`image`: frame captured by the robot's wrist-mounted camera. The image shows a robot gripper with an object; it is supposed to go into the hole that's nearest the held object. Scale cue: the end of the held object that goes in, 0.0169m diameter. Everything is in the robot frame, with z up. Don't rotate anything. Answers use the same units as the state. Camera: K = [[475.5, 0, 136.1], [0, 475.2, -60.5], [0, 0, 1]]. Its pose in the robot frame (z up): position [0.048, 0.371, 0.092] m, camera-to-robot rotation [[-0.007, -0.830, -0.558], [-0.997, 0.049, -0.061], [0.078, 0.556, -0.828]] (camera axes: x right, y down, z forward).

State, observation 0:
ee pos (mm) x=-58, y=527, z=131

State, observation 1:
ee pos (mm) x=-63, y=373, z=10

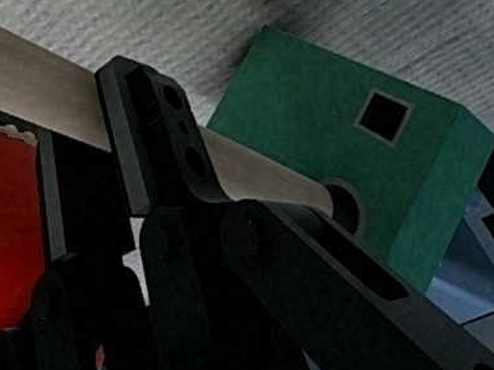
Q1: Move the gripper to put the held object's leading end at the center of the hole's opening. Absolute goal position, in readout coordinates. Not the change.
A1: x=-66, y=366, z=12
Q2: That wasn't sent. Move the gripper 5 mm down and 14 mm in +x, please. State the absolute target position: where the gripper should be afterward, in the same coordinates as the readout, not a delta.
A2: x=-49, y=373, z=5
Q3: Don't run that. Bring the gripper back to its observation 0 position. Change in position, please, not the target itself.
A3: x=5, y=154, z=121
